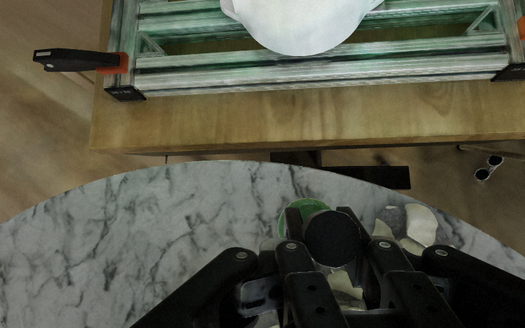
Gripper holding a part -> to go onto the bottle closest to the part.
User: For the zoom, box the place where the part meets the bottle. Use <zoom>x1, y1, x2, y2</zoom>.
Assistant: <zoom>280, 200, 380, 300</zoom>
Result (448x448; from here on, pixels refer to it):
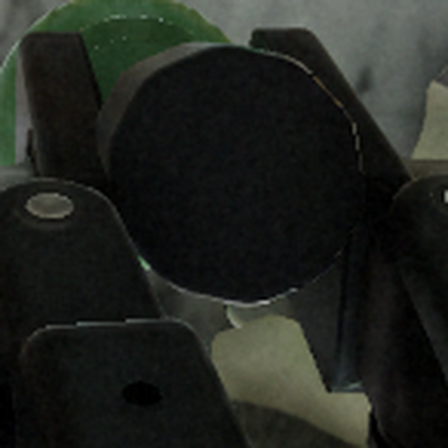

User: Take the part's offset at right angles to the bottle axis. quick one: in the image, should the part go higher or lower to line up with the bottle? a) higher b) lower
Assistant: a

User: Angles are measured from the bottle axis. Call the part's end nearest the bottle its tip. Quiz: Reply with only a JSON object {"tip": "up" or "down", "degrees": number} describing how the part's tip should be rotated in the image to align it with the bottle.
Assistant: {"tip": "down", "degrees": 5}

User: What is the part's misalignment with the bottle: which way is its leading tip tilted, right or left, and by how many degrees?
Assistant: Left, 7 degrees

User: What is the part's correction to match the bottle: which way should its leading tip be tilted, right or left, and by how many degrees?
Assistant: Right, 7 degrees

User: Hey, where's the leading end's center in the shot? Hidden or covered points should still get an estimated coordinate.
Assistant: x=204, y=159

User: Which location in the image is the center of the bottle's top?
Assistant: x=137, y=122

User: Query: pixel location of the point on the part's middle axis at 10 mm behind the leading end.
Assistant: x=225, y=170

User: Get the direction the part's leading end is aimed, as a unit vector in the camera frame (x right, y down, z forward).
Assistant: [0.01, 0.11, 0.99]

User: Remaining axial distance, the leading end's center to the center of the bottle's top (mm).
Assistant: Hard to tell when looking along the axis: about 22 to 41 mm. A side view would settle it.

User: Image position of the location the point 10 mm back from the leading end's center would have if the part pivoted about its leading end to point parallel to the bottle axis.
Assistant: x=211, y=160
